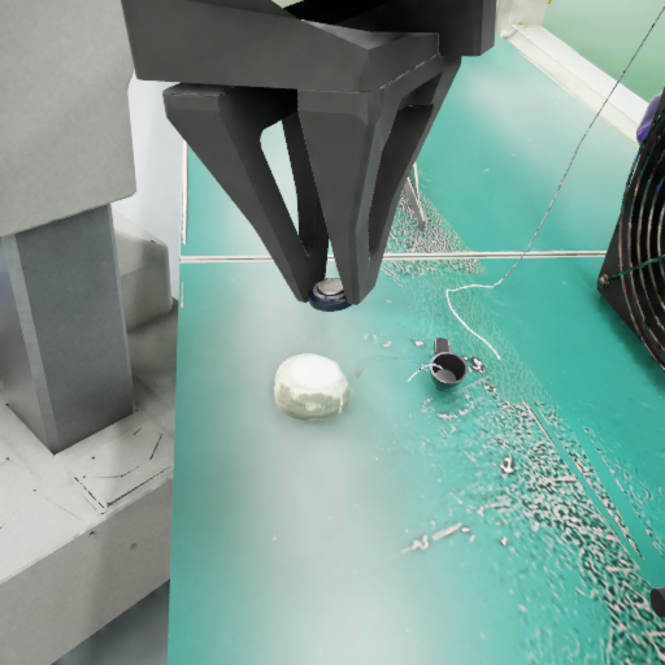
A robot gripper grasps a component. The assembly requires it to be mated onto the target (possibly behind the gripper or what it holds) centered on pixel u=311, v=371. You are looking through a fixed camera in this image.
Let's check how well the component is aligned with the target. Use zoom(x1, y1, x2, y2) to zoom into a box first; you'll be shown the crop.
zoom(250, 250, 410, 410)
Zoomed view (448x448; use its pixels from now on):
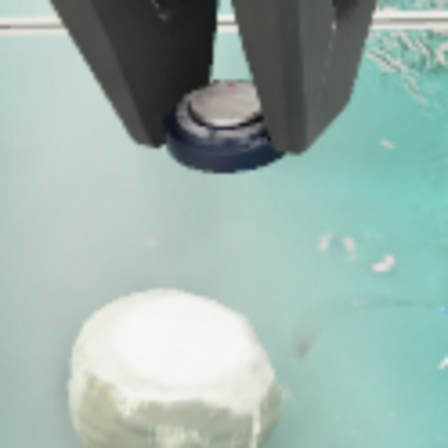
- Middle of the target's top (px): [173, 338]
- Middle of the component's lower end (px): [231, 137]
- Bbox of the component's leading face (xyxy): [164, 102, 299, 174]
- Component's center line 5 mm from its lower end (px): [228, 100]
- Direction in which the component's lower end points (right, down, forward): [0.08, 0.82, 0.56]
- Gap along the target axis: 29.4 mm
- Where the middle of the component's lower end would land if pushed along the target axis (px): [214, 329]
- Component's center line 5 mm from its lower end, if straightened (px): [235, 101]
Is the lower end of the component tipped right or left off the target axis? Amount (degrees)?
Right, 9°
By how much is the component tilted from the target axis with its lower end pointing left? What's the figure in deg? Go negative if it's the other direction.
-9
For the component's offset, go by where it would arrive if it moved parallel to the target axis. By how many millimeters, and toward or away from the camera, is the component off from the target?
2.5 mm away from the camera.
